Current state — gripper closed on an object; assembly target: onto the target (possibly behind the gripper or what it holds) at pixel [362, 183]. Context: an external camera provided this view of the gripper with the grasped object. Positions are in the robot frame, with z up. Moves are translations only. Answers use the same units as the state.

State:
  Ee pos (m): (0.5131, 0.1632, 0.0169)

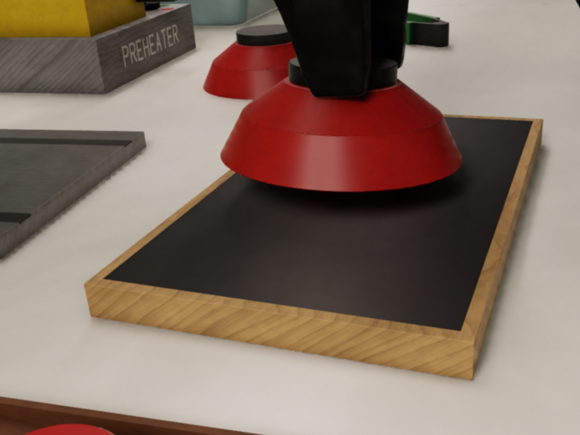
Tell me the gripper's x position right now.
0.5131
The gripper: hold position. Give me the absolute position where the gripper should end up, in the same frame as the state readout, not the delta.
(0.5131, 0.1632, 0.0169)
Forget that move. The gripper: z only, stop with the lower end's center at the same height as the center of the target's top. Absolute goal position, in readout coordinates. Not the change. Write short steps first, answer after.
Now at (0.5131, 0.1632, 0.0169)
Move by (0.0000, 0.0000, -0.0172)
x: 0.5131 + 0.0000 = 0.5131
y: 0.1632 + 0.0000 = 0.1632
z: 0.0169 - 0.0172 = -0.0003
Answer: (0.5131, 0.1632, -0.0003)
